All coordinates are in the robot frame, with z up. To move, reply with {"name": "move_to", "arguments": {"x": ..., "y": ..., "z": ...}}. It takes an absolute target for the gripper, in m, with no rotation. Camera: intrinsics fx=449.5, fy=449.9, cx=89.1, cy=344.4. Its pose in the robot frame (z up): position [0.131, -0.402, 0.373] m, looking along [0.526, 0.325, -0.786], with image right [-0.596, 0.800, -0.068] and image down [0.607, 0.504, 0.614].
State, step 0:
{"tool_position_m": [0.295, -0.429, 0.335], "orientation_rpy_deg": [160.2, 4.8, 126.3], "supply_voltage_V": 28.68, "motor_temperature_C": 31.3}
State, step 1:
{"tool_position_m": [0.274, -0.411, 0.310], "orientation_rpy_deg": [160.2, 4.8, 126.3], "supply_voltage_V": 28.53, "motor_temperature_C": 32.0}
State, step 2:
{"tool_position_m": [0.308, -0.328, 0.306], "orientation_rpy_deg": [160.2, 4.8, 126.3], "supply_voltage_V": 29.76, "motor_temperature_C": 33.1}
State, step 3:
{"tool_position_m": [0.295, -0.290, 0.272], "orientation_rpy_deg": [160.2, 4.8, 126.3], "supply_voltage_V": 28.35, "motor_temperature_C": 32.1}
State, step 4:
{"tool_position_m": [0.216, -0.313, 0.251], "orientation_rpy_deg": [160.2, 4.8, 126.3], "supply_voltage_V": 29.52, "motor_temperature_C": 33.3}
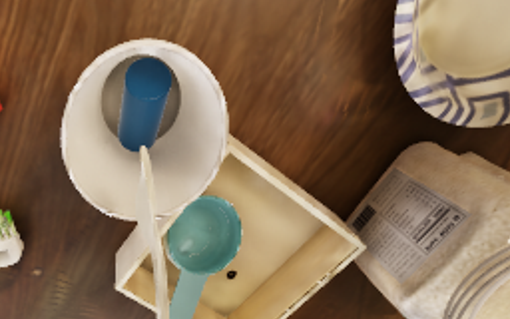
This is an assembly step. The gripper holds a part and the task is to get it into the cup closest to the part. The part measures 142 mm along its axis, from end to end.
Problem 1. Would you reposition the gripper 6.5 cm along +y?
{"name": "move_to", "arguments": {"x": 0.216, "y": -0.248, "z": 0.251}}
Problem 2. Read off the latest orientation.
[160.2, 4.8, 126.3]
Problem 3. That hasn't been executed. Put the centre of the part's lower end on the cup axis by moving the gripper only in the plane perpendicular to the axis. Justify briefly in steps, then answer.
Now at [0.216, -0.313, 0.251]
Move by [-0.002, -0.003, 0.000]
x: 0.216 - 0.002 = 0.214
y: -0.313 - 0.003 = -0.316
z: 0.251 + 0.000 = 0.251
=> {"name": "move_to", "arguments": {"x": 0.214, "y": -0.316, "z": 0.251}}
